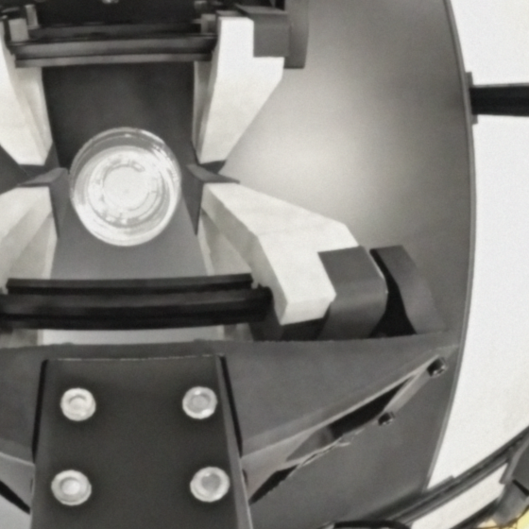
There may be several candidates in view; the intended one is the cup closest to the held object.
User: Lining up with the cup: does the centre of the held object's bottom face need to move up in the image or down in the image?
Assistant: down
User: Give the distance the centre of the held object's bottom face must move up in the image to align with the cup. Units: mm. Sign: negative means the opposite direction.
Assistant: -5.9
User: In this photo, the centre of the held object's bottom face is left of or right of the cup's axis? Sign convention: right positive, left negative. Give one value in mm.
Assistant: +0.2
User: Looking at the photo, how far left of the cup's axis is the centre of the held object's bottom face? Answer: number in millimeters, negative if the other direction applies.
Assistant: -0.2
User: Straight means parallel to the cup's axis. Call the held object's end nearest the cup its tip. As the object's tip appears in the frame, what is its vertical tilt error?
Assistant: Tip tilted up
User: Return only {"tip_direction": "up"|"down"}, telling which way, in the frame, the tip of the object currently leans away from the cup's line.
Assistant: {"tip_direction": "up"}
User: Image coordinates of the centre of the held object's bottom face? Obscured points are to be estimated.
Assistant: x=125, y=185
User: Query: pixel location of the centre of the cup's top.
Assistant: x=125, y=197
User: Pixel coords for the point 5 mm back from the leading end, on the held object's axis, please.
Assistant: x=125, y=188
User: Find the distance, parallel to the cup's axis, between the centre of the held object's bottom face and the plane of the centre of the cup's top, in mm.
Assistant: Unclear when looking along the axis: probably 0 to 19 mm. A look from the side would help.
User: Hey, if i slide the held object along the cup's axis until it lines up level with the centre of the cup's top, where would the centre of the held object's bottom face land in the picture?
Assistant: x=125, y=183
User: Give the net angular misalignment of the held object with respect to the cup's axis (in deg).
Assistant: 4 degrees
